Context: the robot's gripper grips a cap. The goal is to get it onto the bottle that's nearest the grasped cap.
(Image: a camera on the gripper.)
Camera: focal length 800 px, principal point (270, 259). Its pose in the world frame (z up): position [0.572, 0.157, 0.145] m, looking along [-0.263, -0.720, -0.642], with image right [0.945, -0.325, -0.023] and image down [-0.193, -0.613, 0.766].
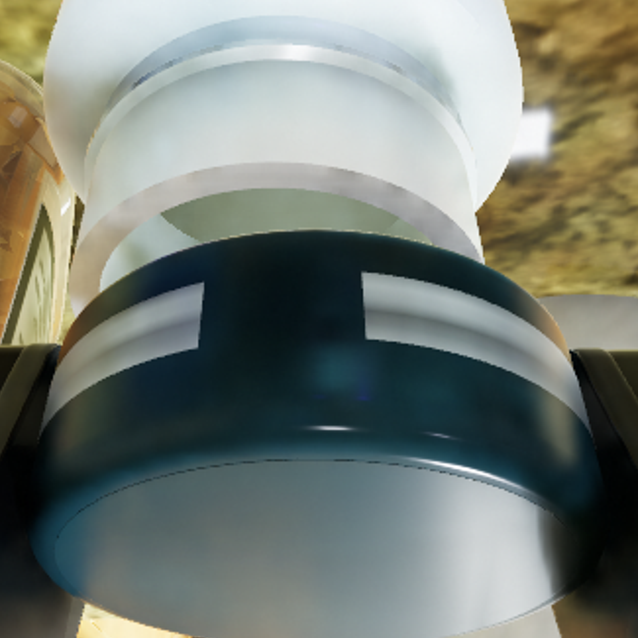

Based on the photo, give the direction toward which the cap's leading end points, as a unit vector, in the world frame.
[0.00, -0.01, -1.00]

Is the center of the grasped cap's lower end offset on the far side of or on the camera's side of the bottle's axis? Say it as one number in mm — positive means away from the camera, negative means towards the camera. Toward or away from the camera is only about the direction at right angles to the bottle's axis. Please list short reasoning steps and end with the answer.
Leading end at (310, 393), bottle at (277, 313)
Gap along the axis ≈ 9.3 mm
Pushed straight on, it lands at (309, 299)
Its miss has a component of 14.2 px towards the camera
Scale that way ≈ 6.88 px/mm
Offset = 14.2 / 6.88 = 2.1 mm
Answer: -2.1

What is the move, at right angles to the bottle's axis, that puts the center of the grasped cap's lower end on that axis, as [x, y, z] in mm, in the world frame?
[-3.3, -1.1, 0.0]

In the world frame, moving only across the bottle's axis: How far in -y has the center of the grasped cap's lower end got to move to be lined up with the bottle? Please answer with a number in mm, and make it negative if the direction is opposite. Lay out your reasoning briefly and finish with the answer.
Move right ≈ -2.8 mm, along [0.95, -0.31, 0.00]
Move away from the camera ≈ 2.1 mm, along [-0.31, -0.95, 0.00]
y: -2.8 × -0.31 + 2.1 × -0.95 = -1.1 mm
Answer: 1.1

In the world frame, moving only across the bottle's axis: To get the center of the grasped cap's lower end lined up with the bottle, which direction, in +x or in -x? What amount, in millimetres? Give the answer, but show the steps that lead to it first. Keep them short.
Move right ≈ -2.8 mm, along [0.95, -0.31, 0.00]
Move away from the camera ≈ 2.1 mm, along [-0.31, -0.95, 0.00]
x: -2.8 × 0.95 + 2.1 × -0.31 = -3.3 mm
Answer: 3.3 mm -x
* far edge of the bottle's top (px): (279, 415)
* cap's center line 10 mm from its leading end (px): (312, 517)
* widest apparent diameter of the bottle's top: 420 px
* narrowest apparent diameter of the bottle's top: 252 px
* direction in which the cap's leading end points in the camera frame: [0.02, -0.76, 0.65]
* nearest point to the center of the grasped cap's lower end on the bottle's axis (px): (275, 406)
